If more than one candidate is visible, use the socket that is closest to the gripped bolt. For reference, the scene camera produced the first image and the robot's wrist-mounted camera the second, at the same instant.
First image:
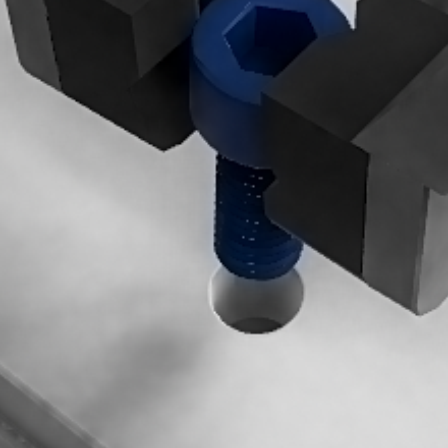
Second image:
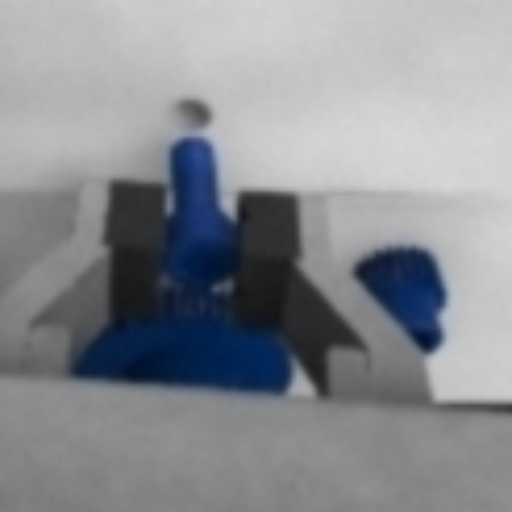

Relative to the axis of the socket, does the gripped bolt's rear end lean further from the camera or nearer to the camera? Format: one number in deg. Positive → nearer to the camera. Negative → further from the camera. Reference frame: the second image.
+5
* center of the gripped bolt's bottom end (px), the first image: (258, 247)
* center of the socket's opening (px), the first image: (256, 291)
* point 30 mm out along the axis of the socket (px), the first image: (256, 113)
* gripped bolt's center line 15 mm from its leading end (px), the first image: (265, 146)
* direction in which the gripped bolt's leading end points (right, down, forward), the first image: [-0.02, 0.49, 0.87]
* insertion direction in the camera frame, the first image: [0.02, 0.43, 0.90]
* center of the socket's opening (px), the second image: (187, 117)
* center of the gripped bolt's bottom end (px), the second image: (192, 152)
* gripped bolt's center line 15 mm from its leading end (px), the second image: (196, 209)
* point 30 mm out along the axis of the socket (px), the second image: (196, 239)
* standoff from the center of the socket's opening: 9.3 mm
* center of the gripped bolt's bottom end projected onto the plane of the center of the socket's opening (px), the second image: (189, 118)
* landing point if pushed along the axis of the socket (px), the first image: (258, 295)
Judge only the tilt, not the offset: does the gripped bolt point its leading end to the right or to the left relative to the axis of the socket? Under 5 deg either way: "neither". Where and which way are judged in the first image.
neither
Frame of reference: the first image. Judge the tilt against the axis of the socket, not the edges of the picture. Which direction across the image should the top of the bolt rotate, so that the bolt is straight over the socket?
Left
